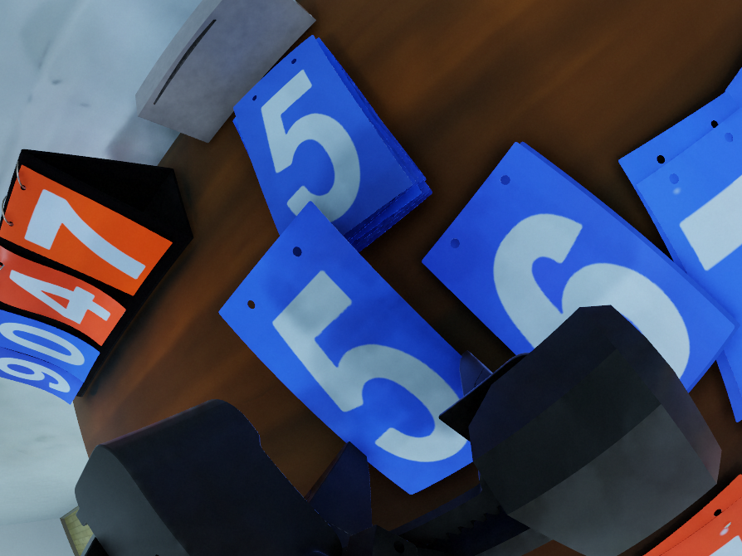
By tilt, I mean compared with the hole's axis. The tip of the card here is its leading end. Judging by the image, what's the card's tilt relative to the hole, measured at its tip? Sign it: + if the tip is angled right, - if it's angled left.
-19°
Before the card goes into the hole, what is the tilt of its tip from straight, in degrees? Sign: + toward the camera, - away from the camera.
+13°
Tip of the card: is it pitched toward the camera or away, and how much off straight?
Toward, 13°
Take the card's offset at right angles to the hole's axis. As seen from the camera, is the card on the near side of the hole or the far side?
far
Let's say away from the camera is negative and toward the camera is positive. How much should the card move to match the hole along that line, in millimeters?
+9.1 mm
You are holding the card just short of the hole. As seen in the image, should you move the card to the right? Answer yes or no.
No
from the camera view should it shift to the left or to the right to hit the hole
to the left
